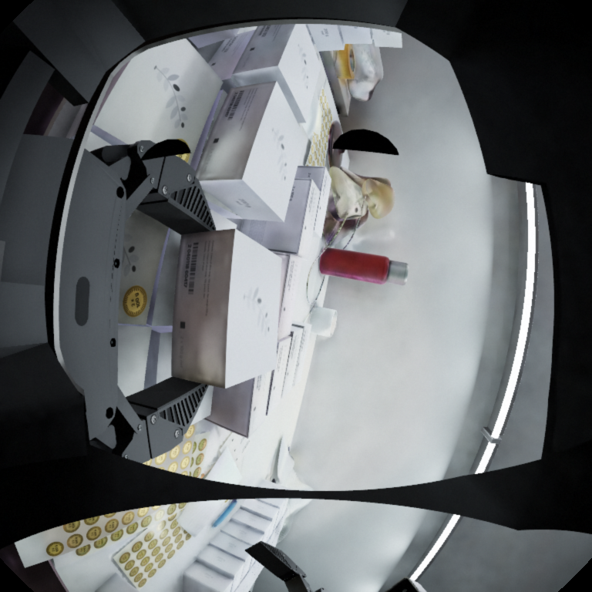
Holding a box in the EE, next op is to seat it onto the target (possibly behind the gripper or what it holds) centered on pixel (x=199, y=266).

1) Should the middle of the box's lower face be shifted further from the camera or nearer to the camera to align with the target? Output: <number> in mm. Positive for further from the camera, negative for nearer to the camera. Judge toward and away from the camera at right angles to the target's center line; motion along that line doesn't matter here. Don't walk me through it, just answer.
-4.7

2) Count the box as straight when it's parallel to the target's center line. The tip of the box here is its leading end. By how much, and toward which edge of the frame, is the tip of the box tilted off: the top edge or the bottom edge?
9° toward the bottom edge

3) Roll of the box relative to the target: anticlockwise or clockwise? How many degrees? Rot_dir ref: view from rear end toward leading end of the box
1° clockwise

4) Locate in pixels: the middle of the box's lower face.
(208, 308)

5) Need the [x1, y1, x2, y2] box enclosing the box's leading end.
[171, 234, 238, 376]

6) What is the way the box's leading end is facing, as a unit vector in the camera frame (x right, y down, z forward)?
[-0.95, -0.02, 0.30]

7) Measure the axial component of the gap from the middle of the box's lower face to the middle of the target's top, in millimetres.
15.7

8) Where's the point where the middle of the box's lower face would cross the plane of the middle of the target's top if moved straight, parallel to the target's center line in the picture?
(194, 304)

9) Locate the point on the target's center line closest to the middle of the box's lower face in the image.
(213, 269)

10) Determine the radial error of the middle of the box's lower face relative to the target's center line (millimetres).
33.0
